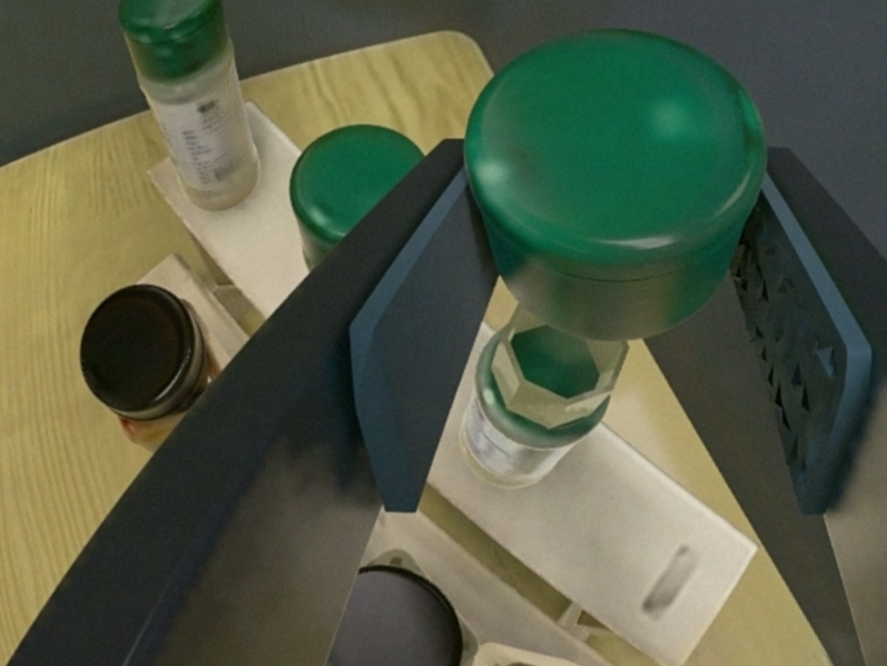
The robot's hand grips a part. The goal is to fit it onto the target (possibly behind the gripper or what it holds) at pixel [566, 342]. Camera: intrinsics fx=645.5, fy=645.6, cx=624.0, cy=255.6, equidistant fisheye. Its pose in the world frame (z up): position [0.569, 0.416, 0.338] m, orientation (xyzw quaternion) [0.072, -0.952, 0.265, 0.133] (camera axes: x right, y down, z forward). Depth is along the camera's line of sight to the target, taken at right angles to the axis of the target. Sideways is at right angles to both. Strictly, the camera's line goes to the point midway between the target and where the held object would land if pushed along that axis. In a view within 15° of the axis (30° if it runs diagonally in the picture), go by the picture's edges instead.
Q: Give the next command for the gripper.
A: Tilt the part's top 13° right and 7° to the far side, pivoting on its leading end. Shift the part 2.5 mm right and 6.8 mm to the far side. Then guide it straight on.
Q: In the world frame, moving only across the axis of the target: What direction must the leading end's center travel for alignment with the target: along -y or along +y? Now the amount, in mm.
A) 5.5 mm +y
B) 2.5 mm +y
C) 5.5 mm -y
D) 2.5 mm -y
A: C
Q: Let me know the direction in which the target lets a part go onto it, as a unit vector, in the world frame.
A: [0.00, 0.00, -1.00]
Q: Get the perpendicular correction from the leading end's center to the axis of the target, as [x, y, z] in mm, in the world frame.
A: [-4.7, -5.5, 0.0]
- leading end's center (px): (612, 230)
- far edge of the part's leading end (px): (657, 145)
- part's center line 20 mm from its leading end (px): (615, 139)
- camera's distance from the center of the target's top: 14.2 cm
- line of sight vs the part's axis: 32°
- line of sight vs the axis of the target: 25°
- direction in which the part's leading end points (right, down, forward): [-0.03, 0.49, 0.87]
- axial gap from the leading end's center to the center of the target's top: 54.6 mm
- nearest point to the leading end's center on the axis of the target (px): (645, 206)
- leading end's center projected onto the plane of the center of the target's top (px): (542, 362)
